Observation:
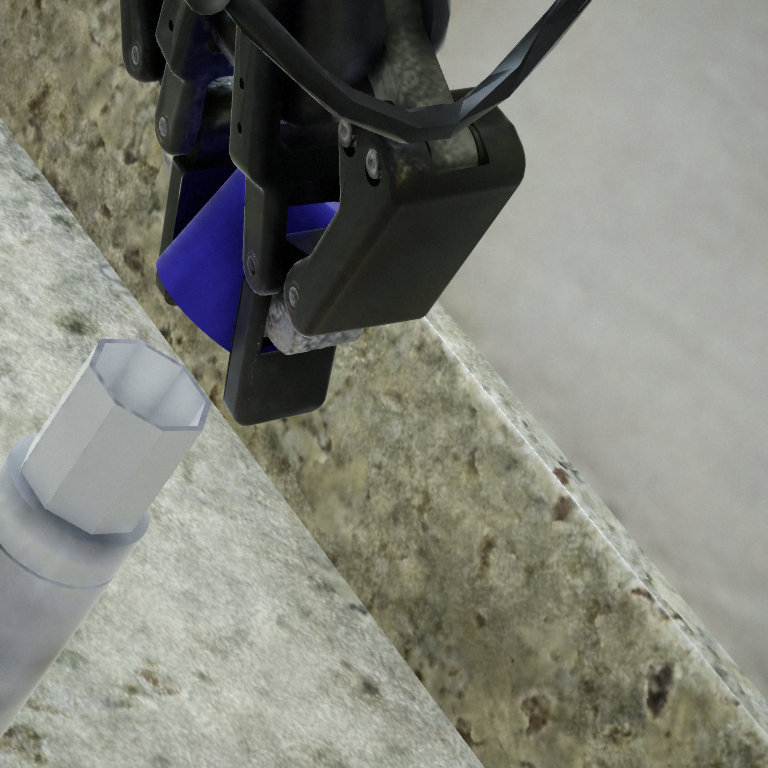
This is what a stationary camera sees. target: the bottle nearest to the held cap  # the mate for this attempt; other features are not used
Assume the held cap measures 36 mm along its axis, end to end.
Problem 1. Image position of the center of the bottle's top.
(151, 384)

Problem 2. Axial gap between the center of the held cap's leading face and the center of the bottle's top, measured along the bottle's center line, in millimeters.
21 mm

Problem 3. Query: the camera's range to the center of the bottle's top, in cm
50.6 cm

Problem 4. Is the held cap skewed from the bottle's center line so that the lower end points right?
No

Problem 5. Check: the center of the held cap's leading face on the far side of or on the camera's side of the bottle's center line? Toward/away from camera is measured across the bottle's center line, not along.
Far side

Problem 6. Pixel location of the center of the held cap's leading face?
(222, 312)

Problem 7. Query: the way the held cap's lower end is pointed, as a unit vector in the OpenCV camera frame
[-0.65, 0.70, 0.29]

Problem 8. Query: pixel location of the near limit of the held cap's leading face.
(209, 336)

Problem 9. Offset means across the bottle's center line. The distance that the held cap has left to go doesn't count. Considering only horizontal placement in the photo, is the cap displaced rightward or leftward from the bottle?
It's displaced rightward.

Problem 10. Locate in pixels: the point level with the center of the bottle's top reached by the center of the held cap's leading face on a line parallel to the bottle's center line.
(174, 383)

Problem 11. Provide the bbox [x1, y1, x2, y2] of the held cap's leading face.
[156, 254, 286, 371]

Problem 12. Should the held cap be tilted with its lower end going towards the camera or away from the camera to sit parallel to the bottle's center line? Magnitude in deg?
Away, 10°
